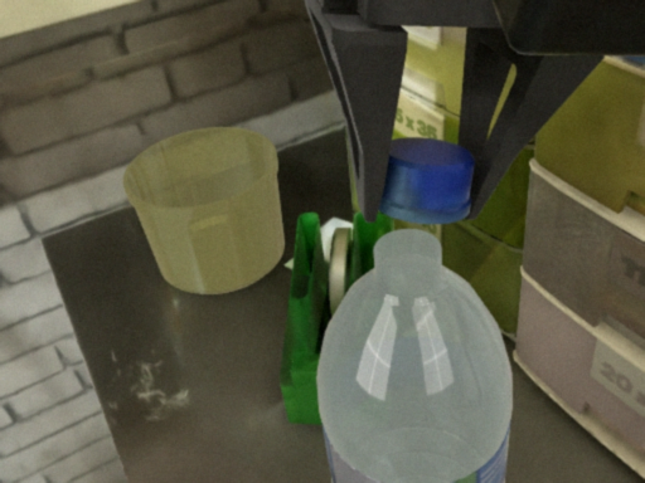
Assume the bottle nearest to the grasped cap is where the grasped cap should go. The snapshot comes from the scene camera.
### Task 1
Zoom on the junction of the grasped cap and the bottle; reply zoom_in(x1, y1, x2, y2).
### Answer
zoom_in(300, 110, 540, 350)
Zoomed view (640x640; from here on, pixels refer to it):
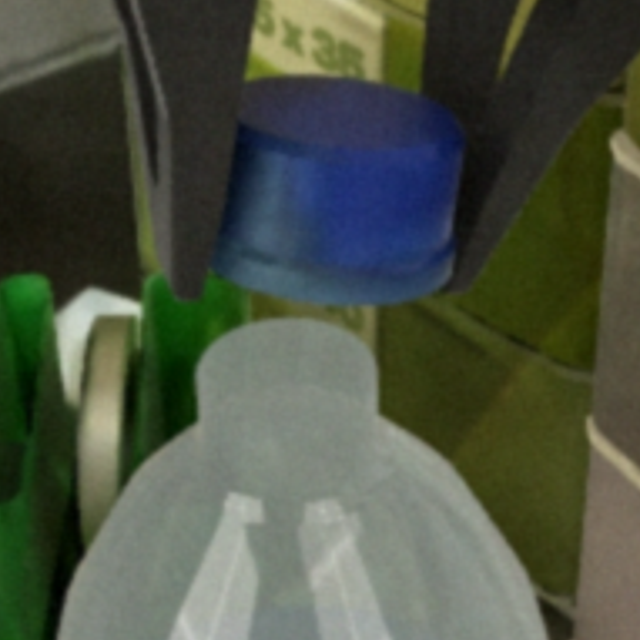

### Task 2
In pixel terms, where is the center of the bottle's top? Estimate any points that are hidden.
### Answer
(285, 371)

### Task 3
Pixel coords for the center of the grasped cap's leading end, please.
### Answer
(319, 251)

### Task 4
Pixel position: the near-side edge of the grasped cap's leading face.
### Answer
(327, 305)

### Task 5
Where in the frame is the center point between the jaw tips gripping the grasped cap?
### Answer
(310, 279)

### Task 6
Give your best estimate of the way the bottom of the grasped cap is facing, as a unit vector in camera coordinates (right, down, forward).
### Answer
[-0.06, 0.90, 0.44]

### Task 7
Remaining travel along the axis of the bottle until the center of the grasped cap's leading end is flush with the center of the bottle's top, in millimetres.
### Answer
23 mm

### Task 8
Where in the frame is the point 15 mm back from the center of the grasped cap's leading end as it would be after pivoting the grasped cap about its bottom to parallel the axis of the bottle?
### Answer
(317, 157)

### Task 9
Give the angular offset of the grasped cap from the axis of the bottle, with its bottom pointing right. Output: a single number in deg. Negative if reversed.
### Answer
-8.7

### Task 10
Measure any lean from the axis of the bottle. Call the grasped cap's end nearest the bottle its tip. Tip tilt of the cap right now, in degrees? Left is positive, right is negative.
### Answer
+8.7°

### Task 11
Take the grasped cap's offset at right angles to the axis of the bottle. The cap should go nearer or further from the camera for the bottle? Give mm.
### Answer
Further, 3 mm.

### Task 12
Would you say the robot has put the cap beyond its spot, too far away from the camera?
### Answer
No

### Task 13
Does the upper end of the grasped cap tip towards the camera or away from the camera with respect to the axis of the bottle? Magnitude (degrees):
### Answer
Away, 12.8°

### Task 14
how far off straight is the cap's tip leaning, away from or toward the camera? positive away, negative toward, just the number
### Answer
-12.8°

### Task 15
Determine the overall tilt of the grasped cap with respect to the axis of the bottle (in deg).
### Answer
15.4°

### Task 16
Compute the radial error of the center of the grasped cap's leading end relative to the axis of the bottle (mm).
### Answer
6 mm
